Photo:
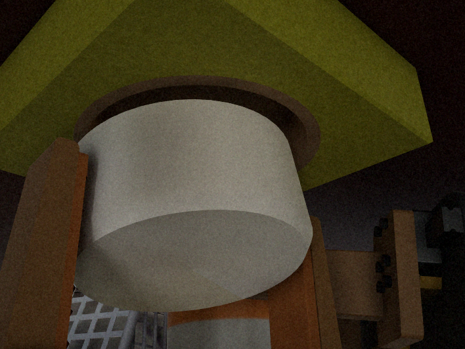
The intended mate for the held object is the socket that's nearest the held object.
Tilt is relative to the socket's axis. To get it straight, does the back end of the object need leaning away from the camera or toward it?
Away from the camera

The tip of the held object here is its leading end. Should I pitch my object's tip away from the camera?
No.

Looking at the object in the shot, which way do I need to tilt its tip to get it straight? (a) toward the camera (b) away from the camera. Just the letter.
a

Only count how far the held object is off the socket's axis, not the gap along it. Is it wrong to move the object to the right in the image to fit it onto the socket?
No

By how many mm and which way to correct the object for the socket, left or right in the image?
3.9 mm right

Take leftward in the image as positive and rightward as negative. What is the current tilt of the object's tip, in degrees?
6.2°

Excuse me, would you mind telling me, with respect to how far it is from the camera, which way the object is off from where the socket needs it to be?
Too near the camera

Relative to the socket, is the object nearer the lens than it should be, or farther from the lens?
Nearer
